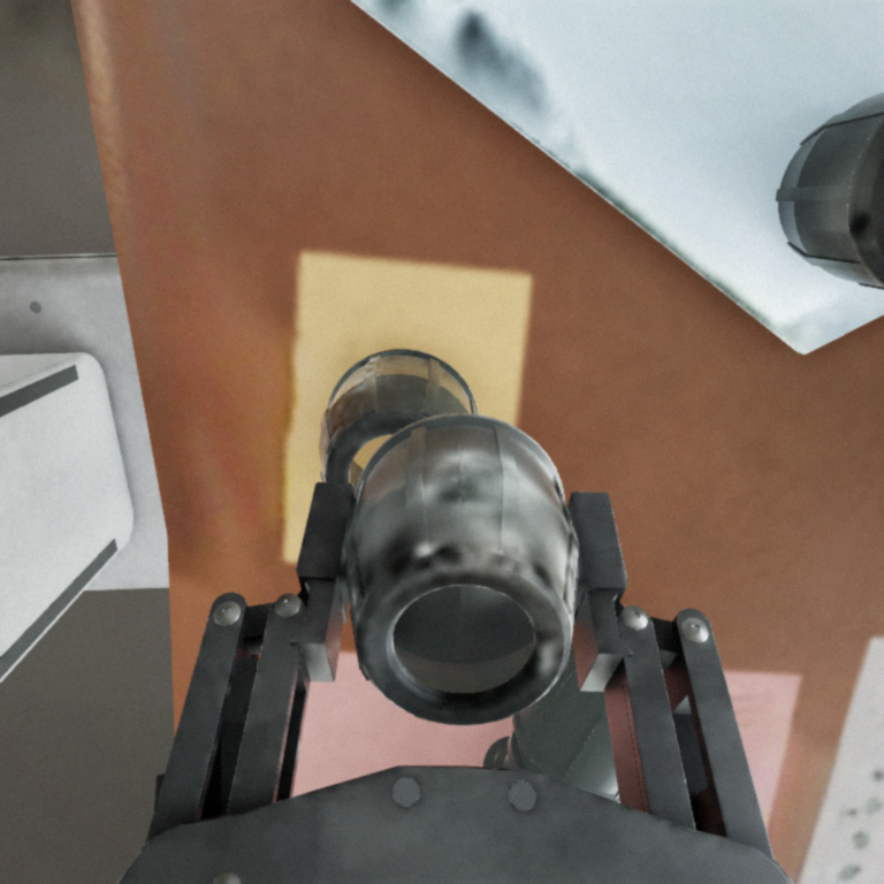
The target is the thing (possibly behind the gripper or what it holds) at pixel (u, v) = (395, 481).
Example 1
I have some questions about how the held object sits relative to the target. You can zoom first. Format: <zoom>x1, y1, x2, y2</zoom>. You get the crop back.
<zoom>200, 320, 630, 750</zoom>
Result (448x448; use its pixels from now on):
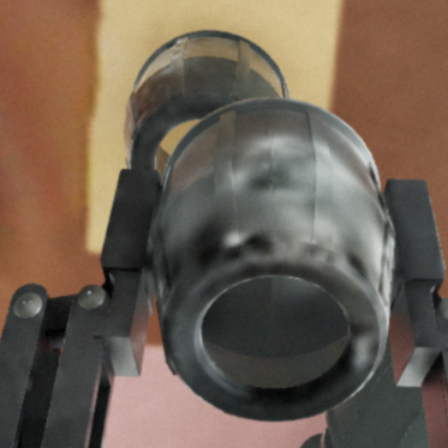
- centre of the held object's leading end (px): [270, 197]
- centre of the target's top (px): [203, 167]
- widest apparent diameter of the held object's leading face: 217 px
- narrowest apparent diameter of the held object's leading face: 190 px
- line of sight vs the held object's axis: 29°
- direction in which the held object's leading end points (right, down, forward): [0.01, -0.38, 0.92]
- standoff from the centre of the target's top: 13.3 mm
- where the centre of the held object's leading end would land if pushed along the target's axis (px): [267, 172]
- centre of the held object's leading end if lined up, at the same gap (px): [200, 191]
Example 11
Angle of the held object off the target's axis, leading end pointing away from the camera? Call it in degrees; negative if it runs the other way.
-3
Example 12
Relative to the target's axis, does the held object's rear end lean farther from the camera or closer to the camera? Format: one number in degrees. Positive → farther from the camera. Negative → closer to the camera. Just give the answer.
3
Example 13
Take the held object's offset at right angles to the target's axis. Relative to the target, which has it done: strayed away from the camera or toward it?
away
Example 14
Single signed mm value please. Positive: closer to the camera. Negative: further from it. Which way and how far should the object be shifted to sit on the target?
1.3
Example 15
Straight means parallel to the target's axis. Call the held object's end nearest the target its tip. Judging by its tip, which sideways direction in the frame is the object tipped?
Right
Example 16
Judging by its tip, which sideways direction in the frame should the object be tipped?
Left
